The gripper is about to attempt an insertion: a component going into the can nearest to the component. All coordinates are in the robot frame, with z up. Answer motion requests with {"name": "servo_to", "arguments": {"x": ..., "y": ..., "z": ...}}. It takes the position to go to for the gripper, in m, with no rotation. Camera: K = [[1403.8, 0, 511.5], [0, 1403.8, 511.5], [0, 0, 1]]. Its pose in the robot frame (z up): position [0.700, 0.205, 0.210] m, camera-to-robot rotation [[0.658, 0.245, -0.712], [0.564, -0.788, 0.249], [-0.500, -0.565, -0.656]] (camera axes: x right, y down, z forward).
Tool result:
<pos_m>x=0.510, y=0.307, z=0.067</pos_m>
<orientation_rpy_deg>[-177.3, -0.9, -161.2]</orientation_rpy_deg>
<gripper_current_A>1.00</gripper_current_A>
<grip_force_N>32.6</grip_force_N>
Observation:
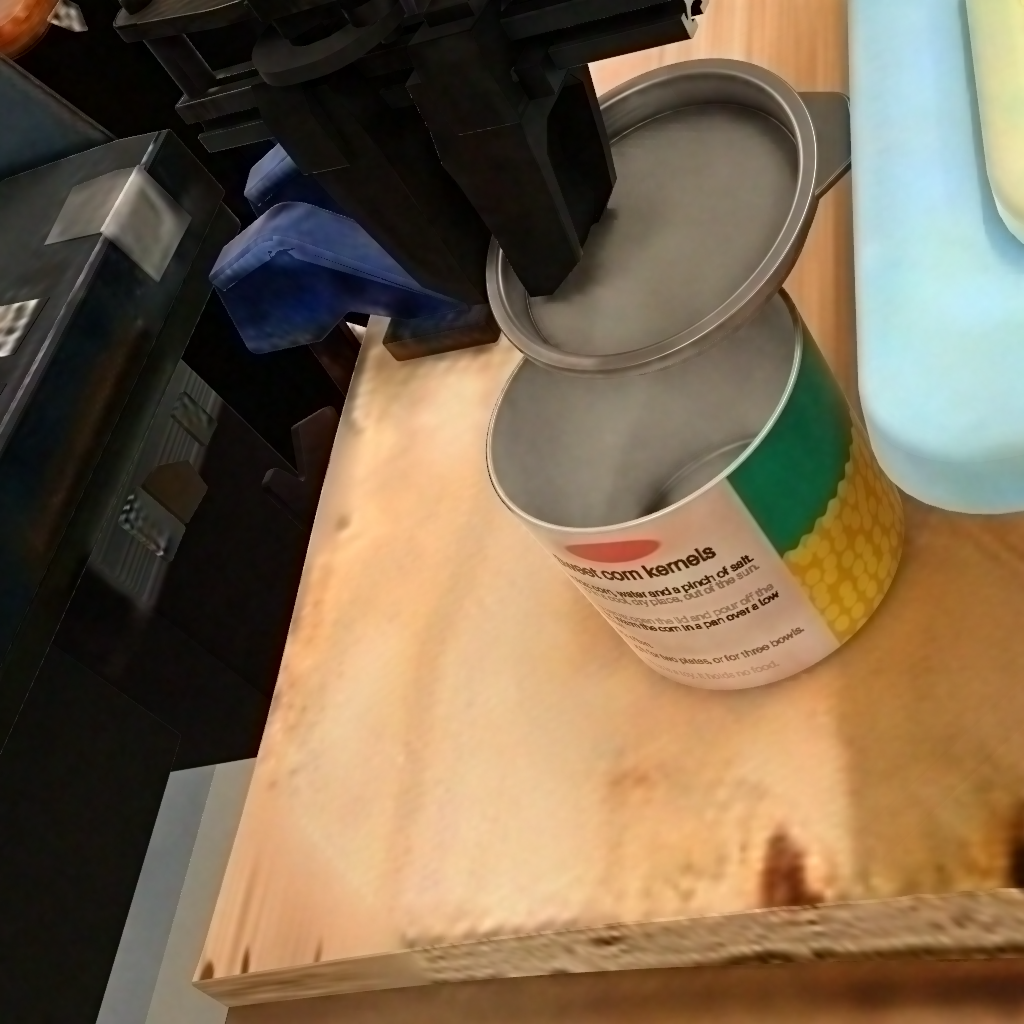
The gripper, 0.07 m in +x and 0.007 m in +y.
{"name": "servo_to", "arguments": {"x": 0.580, "y": 0.314, "z": 0.067}}
